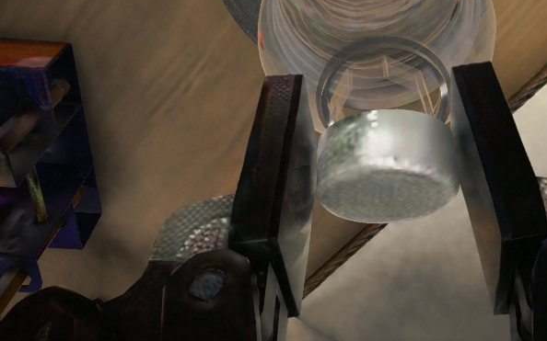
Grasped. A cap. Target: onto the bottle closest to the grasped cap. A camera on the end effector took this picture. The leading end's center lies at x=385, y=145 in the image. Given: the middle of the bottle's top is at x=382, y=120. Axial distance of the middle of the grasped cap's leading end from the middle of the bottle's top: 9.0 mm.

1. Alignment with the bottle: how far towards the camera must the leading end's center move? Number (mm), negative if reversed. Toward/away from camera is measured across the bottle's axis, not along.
0
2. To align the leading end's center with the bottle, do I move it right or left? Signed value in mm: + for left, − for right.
0
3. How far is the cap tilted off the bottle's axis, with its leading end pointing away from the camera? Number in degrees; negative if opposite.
-29
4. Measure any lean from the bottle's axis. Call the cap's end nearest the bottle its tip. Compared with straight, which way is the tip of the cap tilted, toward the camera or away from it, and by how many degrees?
Toward the camera, 29°
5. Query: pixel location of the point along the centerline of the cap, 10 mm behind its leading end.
x=389, y=194
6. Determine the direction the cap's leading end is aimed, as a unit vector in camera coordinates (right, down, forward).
[-0.05, -0.86, 0.51]
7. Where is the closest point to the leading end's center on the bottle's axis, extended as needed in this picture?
x=384, y=144
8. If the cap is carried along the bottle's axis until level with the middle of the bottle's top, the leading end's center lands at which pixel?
x=382, y=121
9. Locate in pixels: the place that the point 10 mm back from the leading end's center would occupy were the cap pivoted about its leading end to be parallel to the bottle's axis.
x=387, y=176
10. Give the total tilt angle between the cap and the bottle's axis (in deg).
29 degrees
